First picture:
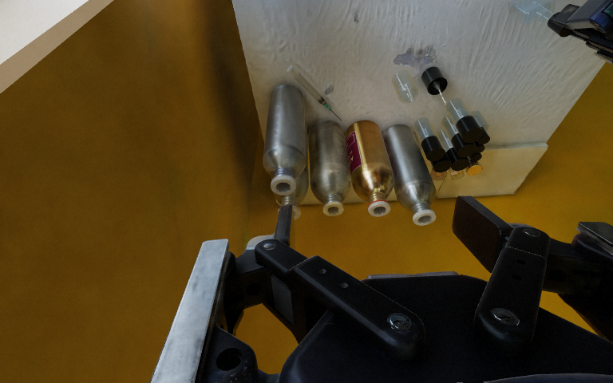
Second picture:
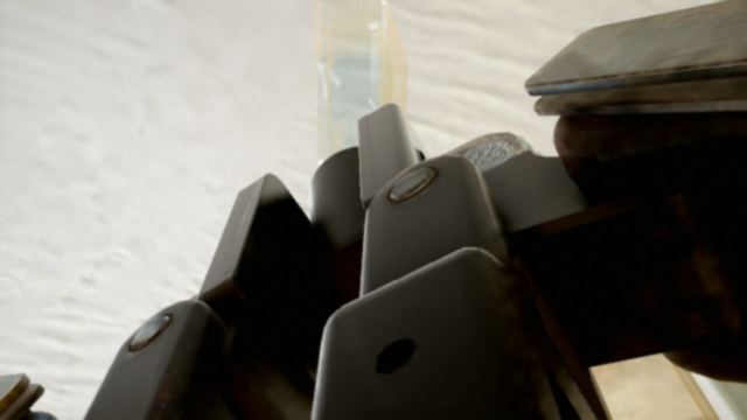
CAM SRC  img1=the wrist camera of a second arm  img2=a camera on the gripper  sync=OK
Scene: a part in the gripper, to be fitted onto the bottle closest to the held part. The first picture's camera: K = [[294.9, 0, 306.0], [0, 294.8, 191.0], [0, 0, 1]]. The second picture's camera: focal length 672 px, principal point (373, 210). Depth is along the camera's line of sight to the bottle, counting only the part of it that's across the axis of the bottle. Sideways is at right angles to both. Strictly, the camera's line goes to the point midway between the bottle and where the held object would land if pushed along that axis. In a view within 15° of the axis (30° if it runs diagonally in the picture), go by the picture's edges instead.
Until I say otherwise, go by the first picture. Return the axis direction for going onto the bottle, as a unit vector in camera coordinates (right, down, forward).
[-0.02, -0.76, 0.65]
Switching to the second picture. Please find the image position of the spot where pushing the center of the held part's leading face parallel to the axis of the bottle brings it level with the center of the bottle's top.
(356, 145)
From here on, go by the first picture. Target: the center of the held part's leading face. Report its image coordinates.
(556, 20)
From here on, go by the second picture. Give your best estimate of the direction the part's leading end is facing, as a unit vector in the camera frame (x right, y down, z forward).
[-0.11, -0.53, 0.84]
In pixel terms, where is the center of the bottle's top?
(366, 158)
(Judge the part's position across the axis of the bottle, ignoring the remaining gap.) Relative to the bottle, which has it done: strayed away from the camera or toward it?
toward
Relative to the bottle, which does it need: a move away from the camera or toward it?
away
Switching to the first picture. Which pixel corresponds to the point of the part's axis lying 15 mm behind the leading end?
(562, 24)
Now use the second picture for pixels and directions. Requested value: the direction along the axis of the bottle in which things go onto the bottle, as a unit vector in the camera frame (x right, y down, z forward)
[-0.08, -0.53, 0.84]
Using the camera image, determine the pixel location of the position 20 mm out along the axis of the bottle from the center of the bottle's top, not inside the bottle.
(373, 209)
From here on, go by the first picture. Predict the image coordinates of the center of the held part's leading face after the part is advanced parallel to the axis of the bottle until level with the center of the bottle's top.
(547, 14)
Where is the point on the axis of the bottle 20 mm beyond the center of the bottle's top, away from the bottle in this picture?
(553, 23)
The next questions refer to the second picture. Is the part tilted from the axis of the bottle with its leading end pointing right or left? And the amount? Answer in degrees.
left, 2 degrees
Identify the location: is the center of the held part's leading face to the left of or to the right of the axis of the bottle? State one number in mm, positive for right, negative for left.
-1.7
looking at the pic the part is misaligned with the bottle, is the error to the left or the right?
to the left
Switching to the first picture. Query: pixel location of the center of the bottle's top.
(544, 17)
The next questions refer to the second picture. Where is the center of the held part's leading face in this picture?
(362, 193)
